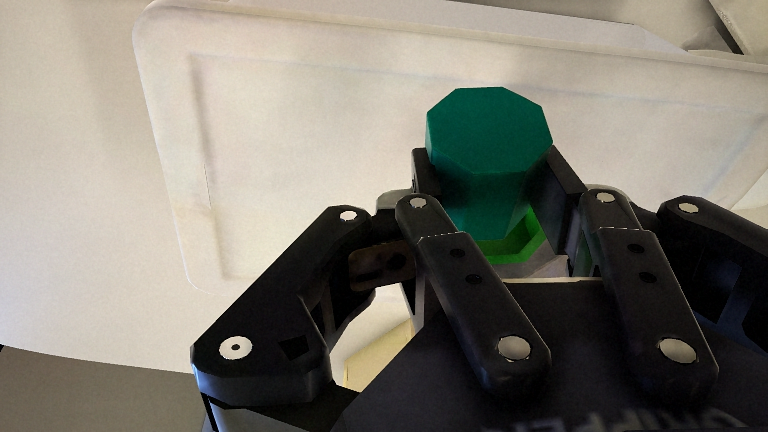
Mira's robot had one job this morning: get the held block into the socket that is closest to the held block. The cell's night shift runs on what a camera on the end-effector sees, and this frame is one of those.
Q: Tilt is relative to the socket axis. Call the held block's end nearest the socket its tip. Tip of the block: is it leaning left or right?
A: Left.
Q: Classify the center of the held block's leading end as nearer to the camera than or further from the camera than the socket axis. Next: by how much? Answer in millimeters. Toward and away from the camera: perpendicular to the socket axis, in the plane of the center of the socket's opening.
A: 3 mm nearer
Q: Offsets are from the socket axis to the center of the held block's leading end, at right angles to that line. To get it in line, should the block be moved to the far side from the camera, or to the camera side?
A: To the far side from the camera, 3 mm.
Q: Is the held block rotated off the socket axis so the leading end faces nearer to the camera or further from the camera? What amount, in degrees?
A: 11° further
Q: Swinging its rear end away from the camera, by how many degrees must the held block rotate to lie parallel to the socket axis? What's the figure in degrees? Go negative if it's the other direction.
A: 11
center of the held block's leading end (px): (473, 199)
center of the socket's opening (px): (485, 218)
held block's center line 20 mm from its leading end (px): (480, 165)
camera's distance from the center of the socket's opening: 19.9 cm
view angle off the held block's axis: 37°
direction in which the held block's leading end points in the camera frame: [0.03, 0.56, 0.83]
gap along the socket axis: 12 mm
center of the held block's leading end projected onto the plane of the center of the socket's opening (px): (470, 222)
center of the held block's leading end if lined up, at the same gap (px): (488, 195)
